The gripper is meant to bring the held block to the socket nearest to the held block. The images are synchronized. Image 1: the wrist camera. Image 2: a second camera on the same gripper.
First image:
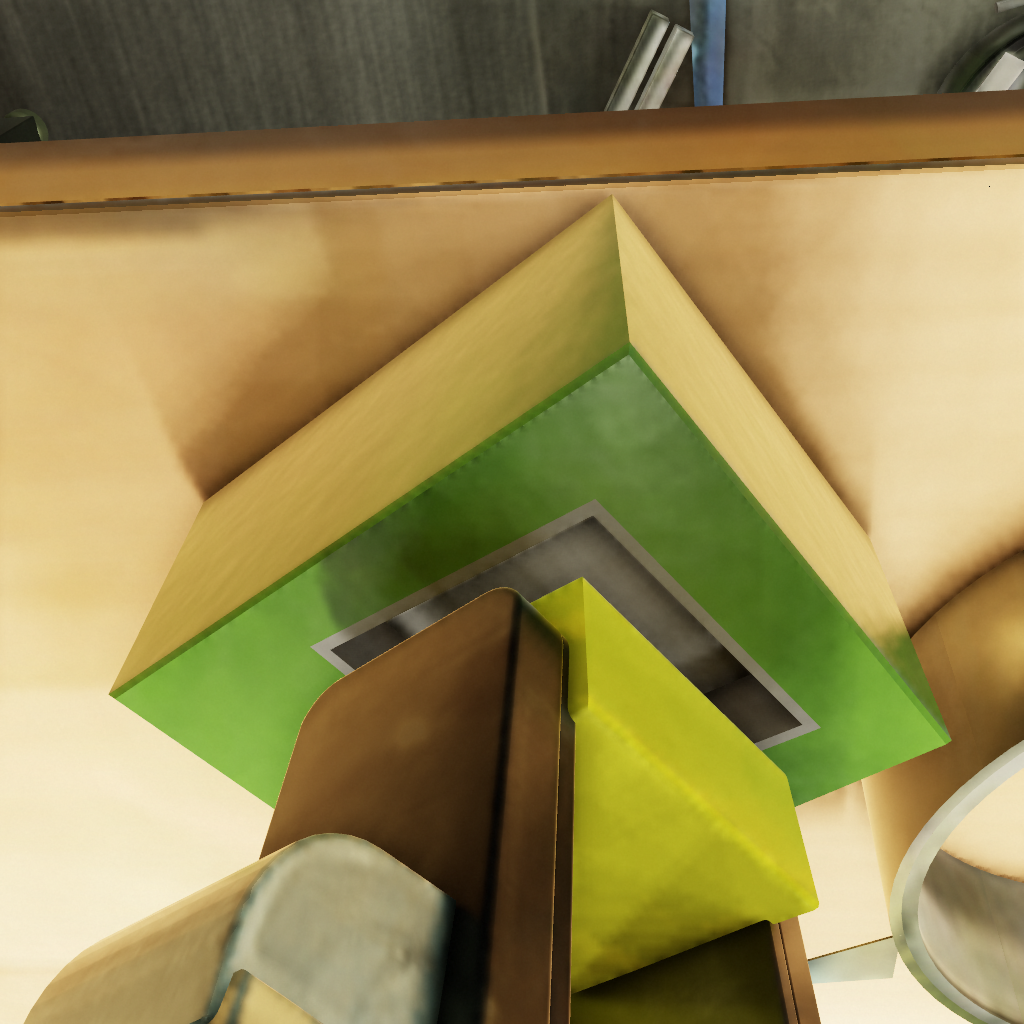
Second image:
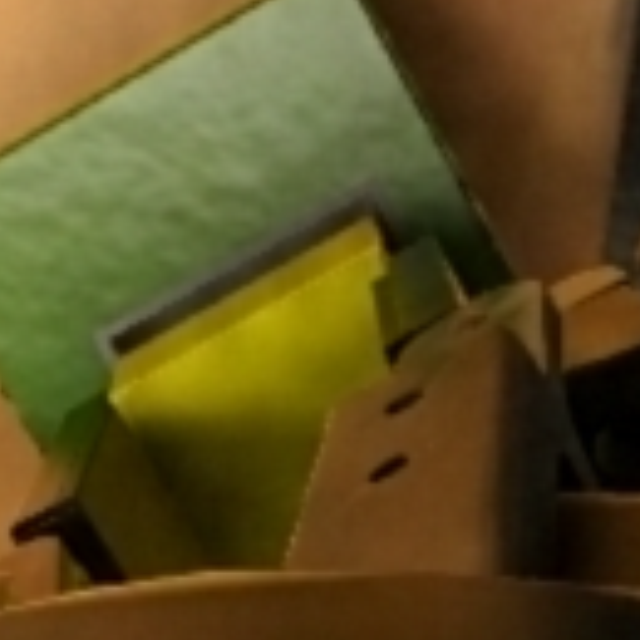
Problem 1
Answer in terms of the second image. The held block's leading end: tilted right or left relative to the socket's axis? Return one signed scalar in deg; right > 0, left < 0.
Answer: -2.0

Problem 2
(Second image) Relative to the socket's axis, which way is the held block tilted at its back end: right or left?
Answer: right

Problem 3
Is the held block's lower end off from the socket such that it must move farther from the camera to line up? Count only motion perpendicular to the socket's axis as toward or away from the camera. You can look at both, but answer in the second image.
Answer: yes

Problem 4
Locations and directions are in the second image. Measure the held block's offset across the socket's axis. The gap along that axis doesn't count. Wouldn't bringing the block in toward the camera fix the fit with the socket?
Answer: No

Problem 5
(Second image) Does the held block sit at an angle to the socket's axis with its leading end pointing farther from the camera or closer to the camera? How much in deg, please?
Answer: 0.9 deg closer

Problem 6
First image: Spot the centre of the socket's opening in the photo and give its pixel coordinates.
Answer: (570, 688)

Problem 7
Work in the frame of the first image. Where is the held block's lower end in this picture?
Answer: (564, 734)

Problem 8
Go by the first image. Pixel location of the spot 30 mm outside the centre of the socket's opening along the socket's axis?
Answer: (573, 1005)

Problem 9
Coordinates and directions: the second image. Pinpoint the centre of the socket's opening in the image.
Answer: (299, 388)

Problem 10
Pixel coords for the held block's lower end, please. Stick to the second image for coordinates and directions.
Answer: (299, 398)

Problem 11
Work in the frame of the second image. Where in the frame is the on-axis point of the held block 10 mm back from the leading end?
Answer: (301, 428)

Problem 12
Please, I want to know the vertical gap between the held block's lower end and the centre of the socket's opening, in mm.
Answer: 6

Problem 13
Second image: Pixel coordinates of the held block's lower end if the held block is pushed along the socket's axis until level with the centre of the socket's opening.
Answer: (300, 383)

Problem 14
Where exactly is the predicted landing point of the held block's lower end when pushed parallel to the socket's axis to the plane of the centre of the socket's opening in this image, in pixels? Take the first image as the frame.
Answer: (563, 687)
